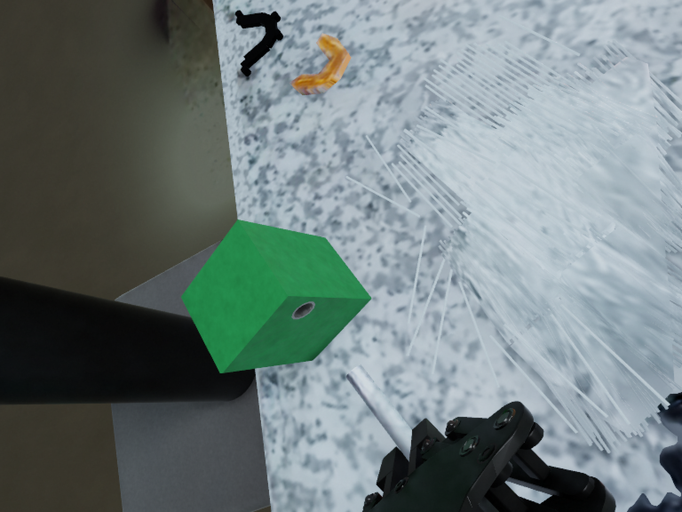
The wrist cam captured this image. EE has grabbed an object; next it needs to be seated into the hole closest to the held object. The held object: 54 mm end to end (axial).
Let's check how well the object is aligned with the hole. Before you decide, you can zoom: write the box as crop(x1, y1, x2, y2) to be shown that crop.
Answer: crop(250, 290, 430, 470)
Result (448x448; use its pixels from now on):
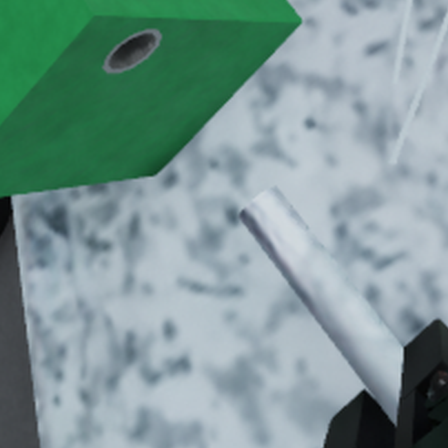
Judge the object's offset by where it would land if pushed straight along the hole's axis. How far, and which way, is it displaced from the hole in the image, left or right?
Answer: 3 mm right
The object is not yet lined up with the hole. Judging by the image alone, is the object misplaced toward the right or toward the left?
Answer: Toward the right
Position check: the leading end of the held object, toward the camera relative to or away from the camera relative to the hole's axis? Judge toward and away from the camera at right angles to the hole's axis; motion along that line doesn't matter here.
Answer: Away
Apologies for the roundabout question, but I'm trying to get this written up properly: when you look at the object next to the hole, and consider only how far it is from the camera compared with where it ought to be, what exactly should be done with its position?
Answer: Move it closer to the camera
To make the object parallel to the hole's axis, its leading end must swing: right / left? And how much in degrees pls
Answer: Right, 3°
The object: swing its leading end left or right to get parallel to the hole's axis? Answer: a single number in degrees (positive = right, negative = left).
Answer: 3
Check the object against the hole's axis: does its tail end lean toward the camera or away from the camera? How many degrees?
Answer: Away, 2°
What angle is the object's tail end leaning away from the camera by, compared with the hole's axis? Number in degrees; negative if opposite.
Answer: 2
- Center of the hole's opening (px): (132, 51)
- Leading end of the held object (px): (258, 202)
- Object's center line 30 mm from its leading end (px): (381, 362)
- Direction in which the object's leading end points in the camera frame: [-0.59, -0.68, 0.43]
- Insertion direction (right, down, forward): [-0.54, -0.70, 0.46]
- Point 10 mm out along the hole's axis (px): (163, 98)
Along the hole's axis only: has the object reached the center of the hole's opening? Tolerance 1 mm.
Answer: No
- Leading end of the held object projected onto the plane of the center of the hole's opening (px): (158, 55)
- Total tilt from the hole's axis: 4°
